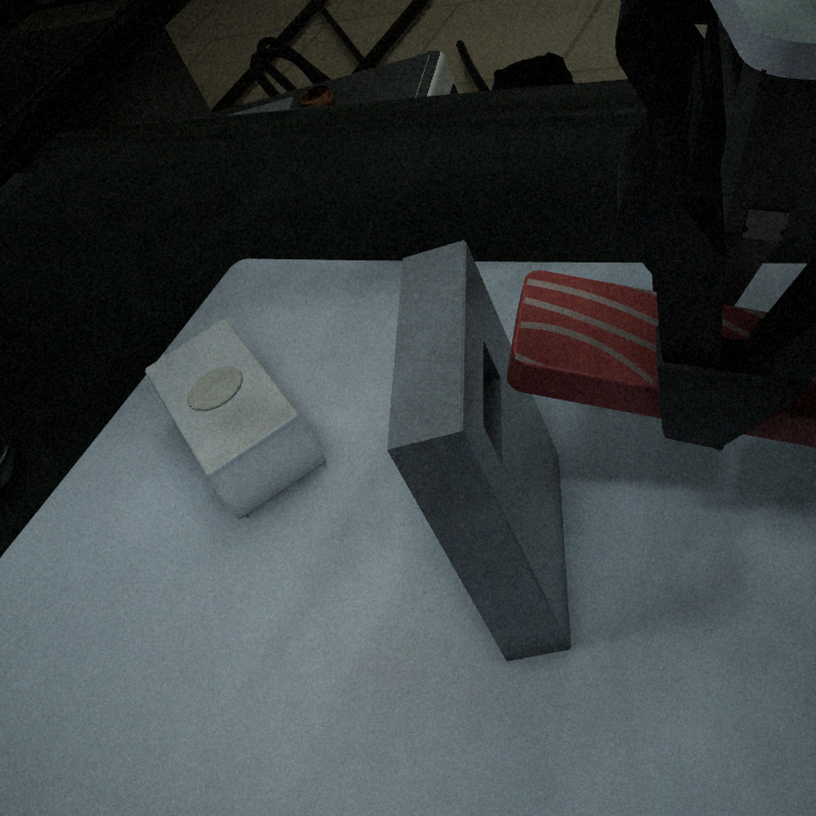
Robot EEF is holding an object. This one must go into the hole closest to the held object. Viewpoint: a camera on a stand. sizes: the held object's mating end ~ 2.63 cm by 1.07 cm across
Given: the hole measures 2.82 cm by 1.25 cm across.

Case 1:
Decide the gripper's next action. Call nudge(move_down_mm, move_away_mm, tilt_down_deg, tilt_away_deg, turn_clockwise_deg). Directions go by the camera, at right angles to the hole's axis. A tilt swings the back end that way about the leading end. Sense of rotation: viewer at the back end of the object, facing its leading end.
nudge(14.3, 1.4, -25, -13, 12)

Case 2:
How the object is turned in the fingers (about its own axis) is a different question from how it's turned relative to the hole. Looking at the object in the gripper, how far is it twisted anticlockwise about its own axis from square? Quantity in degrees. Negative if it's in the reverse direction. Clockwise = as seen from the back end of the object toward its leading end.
11.4
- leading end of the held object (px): (515,327)
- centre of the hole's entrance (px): (492,401)
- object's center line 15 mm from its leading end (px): (583,340)
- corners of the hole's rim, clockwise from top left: (483,339), (500,378), (502,465), (483,426)
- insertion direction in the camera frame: [-0.93, 0.24, 0.28]
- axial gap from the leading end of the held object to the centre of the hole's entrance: 9.3 mm
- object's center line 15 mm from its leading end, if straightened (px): (582,309)
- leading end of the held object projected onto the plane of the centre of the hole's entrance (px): (474,338)
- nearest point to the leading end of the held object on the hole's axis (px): (533,390)
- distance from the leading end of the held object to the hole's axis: 14.3 mm
